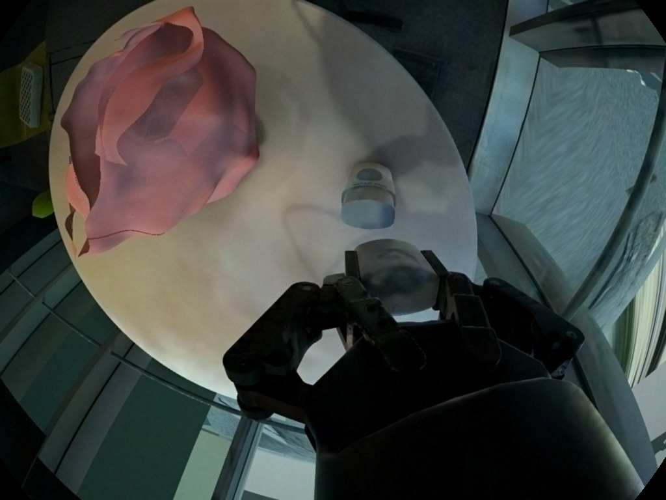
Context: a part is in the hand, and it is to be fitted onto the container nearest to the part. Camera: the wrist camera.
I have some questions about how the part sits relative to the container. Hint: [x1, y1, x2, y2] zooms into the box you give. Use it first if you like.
[240, 140, 430, 330]
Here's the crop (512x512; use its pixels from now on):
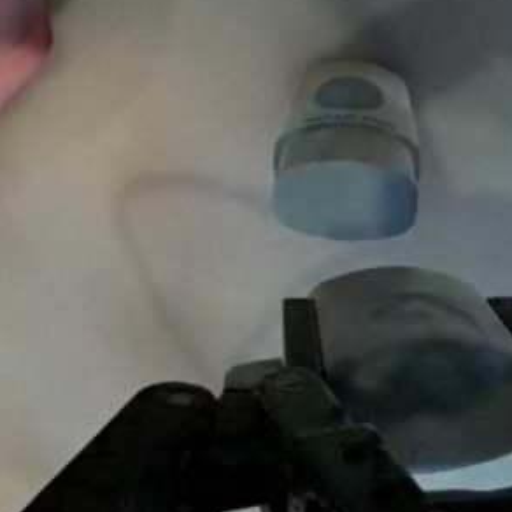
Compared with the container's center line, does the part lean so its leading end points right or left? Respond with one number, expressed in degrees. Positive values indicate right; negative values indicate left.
-7
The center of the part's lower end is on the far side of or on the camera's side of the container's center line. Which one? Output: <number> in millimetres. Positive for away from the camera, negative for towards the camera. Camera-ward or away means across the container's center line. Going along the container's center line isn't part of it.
15.4
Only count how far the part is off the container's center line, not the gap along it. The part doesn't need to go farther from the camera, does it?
No, it doesn't.
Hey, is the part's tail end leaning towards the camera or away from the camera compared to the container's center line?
Towards
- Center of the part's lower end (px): (395, 322)
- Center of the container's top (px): (345, 202)
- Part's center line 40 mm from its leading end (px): (425, 402)
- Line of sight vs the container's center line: 26°
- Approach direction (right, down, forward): [0.14, -0.54, 0.83]
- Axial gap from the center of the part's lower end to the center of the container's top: 35.6 mm
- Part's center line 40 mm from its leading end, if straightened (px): (398, 436)
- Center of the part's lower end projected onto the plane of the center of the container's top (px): (392, 251)
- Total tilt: 14°
